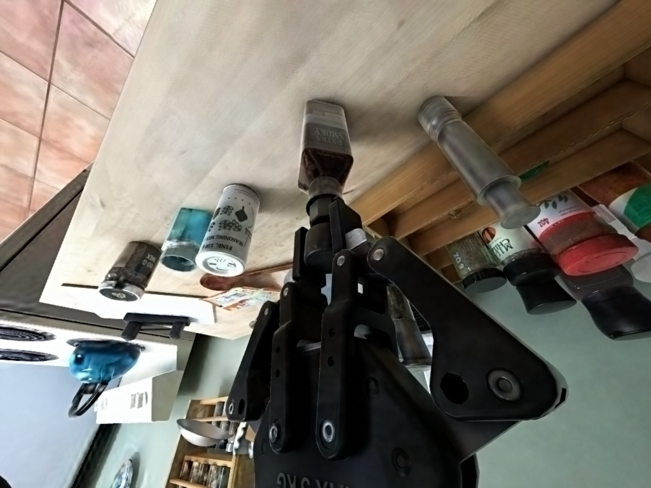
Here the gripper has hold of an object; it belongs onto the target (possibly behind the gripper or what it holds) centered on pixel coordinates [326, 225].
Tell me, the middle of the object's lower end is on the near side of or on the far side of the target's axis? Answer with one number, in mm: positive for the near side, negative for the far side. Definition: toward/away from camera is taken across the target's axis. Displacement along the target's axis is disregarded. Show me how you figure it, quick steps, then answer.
Leading end at x=327, y=237, target at x=326, y=225
Gap along the axis ≈ 7.6 mm
Pushed straight on, it lands at x=327, y=228
Its miss has a component of 2.6 px to the far side
Scale that way ≈ 1.07 px/mm
Offset = 2.6 / 1.07 = 2.4 mm
Answer: -2.4
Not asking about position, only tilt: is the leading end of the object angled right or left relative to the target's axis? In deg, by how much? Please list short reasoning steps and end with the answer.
Leading end at x=327, y=237
10 mm back along its center line: x=328, y=250
If it were straight, that would be at x=328, y=250
The difference has a component of 0.2 px left
At about 1.7 px/mm, that's 0.2 / 1.7 = 0.1 mm
Its tail end leans asin(0.1 / 10) = 1° that way, so its leading end points right
Answer: 1 degree right
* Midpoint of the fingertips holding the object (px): x=325, y=223
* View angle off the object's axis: 50 degrees
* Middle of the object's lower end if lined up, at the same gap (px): x=327, y=234
